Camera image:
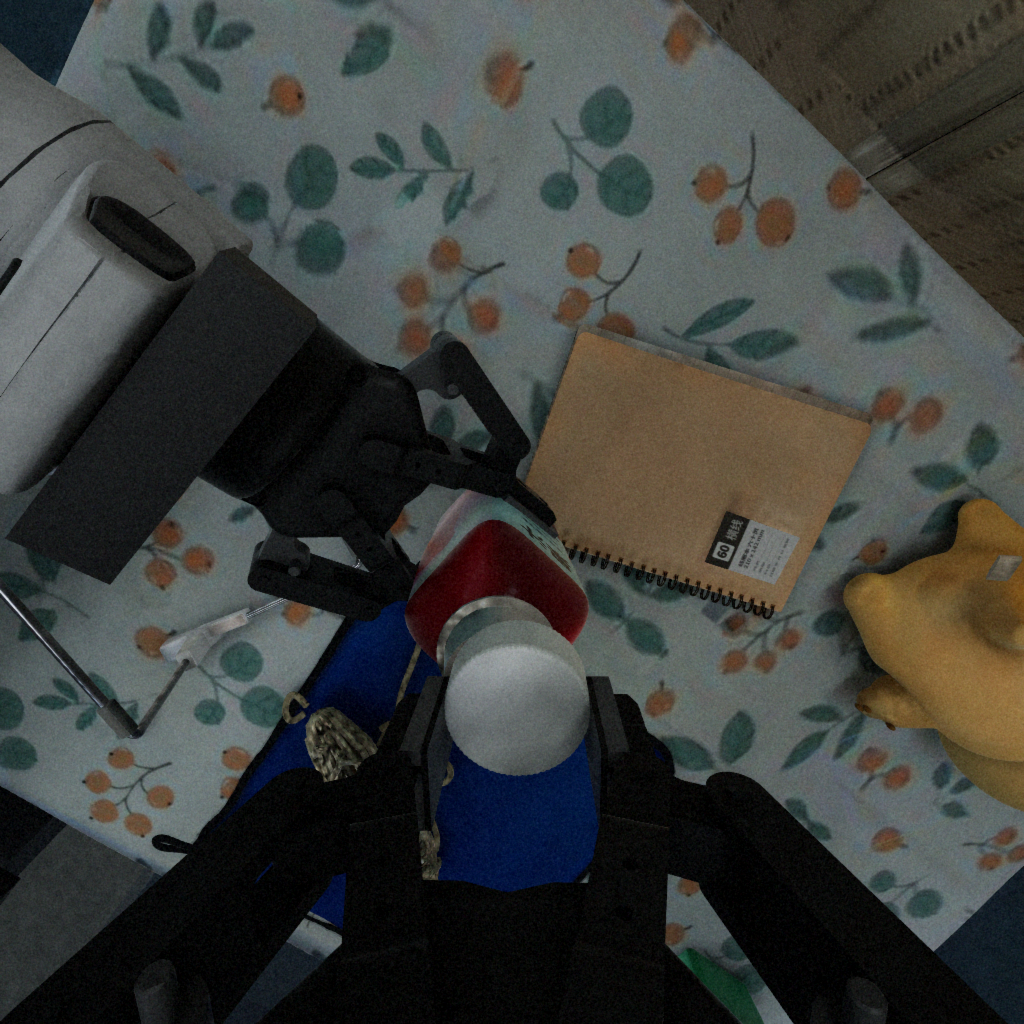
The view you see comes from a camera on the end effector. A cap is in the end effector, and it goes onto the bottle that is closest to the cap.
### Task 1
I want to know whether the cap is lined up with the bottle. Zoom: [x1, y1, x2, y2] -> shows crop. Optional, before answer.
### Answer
[400, 550, 650, 800]
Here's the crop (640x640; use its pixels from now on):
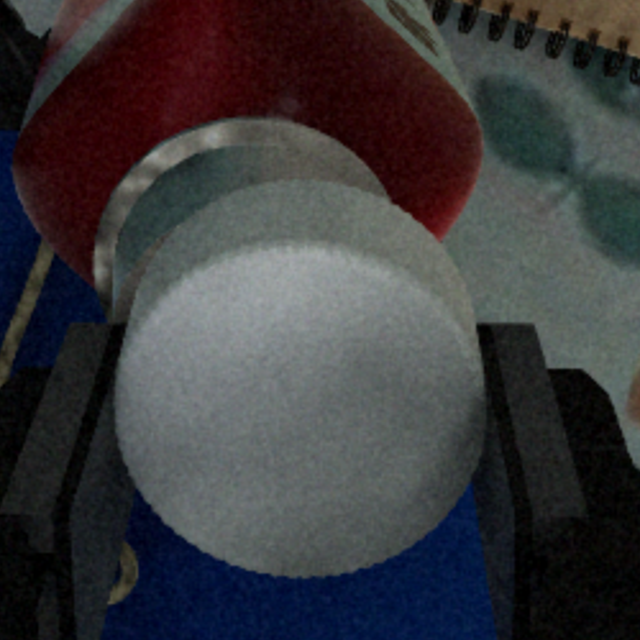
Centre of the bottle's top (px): [250, 332]
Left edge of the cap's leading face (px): [130, 341]
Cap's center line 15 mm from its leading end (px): [299, 410]
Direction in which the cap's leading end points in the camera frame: [0.03, -0.21, 0.98]
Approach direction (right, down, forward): [-0.03, -0.24, 0.97]
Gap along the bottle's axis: 1.8 mm
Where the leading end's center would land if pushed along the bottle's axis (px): [301, 330]
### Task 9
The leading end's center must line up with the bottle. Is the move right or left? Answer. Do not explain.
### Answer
Left
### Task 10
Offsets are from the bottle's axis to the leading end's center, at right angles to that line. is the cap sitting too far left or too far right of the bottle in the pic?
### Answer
too far right
